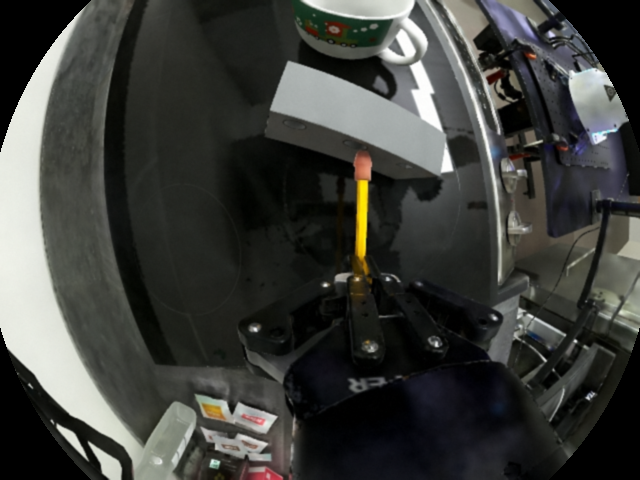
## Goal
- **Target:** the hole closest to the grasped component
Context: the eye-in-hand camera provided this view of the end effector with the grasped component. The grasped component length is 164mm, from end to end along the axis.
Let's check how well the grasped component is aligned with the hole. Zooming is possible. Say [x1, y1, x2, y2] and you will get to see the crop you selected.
[290, 120, 390, 220]
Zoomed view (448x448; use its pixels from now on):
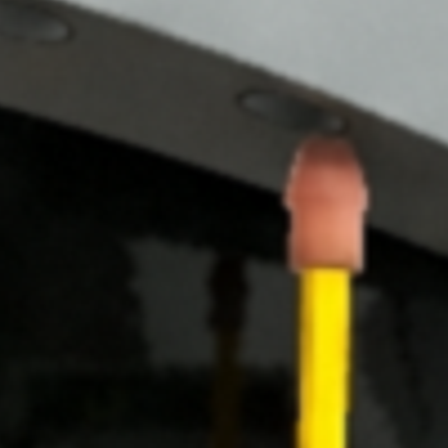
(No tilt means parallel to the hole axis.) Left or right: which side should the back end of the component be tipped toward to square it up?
Left
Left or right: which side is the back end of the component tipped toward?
Right
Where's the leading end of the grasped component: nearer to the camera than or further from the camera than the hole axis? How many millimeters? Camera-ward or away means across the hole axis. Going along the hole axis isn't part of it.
Can't tell exactly from this view: somewhere between 3.0 mm nearer and 7.0 mm further. A closer look or another angle would help.
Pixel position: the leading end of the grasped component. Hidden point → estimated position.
[326, 140]
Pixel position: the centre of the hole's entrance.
[293, 113]
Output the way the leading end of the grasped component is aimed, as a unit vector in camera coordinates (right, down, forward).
[0.02, -0.99, -0.12]
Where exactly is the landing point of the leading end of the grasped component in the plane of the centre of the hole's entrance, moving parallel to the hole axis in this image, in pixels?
[329, 126]
